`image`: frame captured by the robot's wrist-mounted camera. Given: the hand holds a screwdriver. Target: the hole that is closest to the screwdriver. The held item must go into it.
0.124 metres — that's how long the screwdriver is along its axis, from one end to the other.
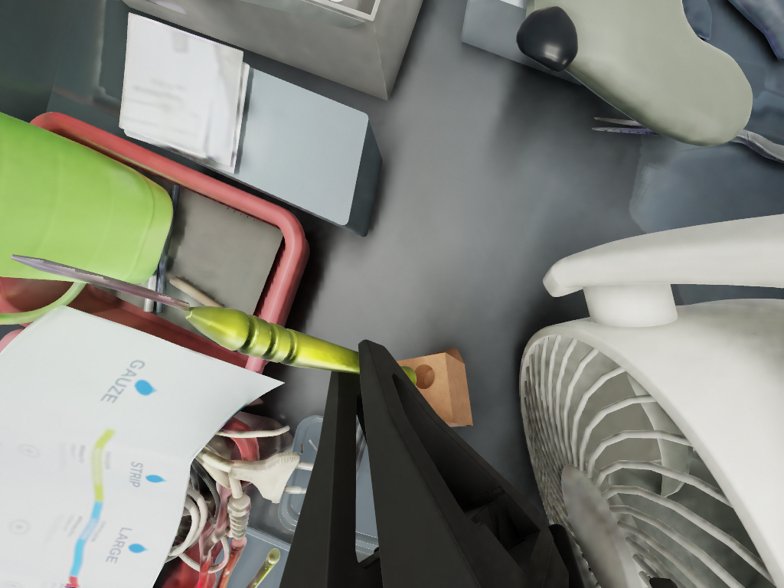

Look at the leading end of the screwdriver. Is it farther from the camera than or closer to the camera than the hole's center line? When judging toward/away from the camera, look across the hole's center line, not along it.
farther

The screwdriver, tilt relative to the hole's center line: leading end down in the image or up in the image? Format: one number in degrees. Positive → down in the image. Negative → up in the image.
-2

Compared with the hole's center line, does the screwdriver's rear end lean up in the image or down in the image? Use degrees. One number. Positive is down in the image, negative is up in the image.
2
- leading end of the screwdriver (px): (407, 379)
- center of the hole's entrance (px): (423, 376)
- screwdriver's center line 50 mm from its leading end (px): (337, 360)
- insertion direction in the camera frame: [0.51, 0.38, 0.77]
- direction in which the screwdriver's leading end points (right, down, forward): [0.51, 0.35, 0.78]
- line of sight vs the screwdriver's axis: 29 degrees
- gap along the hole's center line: 11.5 mm
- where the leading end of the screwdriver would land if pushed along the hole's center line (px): (418, 383)
